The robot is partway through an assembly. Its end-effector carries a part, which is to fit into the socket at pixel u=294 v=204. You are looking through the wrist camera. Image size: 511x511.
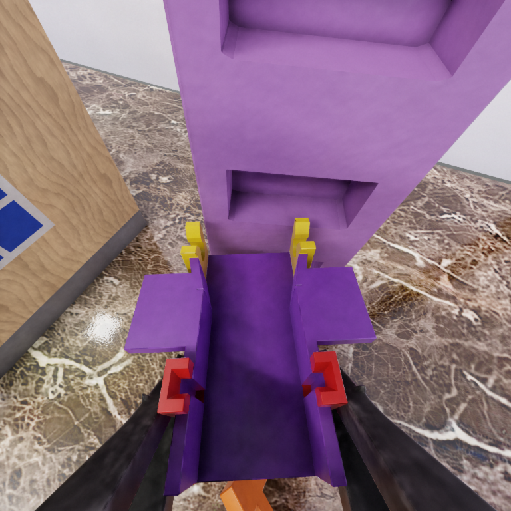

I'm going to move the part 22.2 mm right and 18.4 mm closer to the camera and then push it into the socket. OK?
Not yet. Swing the part's back end 5° left and 8° farther from the camera, pivoting on its leading end. Turn it 5° clockwise, as seen from its back end. Then make that move, and push it straight in.

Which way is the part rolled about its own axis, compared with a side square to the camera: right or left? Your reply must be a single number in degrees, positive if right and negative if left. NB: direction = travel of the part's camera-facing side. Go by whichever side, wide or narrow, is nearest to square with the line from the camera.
-1
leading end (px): (248, 239)
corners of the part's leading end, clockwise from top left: (185, 221), (308, 217), (300, 254), (198, 258)
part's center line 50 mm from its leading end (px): (251, 335)
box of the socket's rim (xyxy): [225, 169, 378, 230]
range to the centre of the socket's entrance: 11.6 cm
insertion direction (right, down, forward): [0.04, -0.87, 0.49]
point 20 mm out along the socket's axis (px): (296, 240)
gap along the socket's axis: 7.9 mm
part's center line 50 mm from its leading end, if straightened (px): (241, 339)
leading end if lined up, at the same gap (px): (295, 217)
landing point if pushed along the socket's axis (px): (249, 227)
